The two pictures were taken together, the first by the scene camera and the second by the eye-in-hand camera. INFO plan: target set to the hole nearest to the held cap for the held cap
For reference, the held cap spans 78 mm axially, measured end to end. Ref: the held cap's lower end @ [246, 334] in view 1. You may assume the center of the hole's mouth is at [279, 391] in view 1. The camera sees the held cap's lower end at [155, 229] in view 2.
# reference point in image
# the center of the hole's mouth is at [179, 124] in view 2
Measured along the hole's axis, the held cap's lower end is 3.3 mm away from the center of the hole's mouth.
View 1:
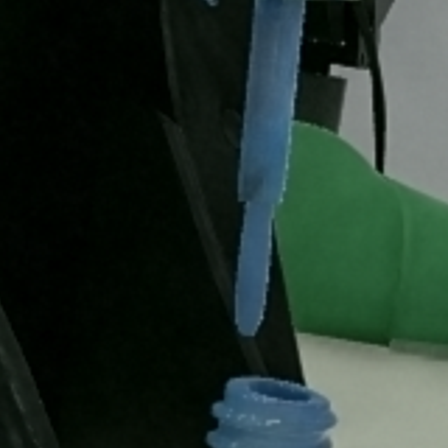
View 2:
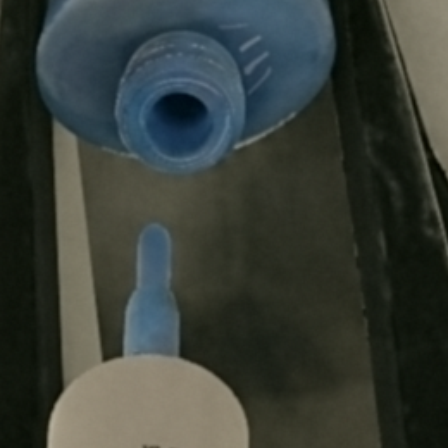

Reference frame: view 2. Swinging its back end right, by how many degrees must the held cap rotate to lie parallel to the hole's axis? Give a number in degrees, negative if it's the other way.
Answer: -1

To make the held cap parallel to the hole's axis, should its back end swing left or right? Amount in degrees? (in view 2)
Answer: left, 1°

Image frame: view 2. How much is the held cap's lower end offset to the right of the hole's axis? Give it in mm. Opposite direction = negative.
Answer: -1.8

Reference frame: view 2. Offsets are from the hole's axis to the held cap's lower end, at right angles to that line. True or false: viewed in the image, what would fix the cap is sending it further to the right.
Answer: True

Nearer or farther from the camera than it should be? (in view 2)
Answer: farther

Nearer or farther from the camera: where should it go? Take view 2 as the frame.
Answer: nearer

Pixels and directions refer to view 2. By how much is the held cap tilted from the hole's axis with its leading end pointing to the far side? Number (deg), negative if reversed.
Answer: -6
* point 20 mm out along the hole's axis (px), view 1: [316, 189]
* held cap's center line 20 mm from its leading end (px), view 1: [266, 137]
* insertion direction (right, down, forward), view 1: [-0.18, 0.92, 0.34]
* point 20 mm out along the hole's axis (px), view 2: [175, 206]
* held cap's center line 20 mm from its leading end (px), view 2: [151, 342]
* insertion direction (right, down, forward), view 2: [0.05, -0.47, 0.88]
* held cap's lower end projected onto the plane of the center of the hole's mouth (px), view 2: [155, 216]
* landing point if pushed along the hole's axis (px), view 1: [241, 364]

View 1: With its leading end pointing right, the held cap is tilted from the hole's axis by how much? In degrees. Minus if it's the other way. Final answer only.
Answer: 4

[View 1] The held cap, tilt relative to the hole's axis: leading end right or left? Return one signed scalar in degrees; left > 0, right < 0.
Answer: -4

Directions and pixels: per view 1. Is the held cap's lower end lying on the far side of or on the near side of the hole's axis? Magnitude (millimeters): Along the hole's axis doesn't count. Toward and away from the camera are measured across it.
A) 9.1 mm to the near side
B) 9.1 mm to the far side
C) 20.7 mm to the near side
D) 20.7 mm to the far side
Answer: B

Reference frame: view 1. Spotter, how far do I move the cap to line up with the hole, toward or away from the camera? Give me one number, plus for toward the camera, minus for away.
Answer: +9.1 mm
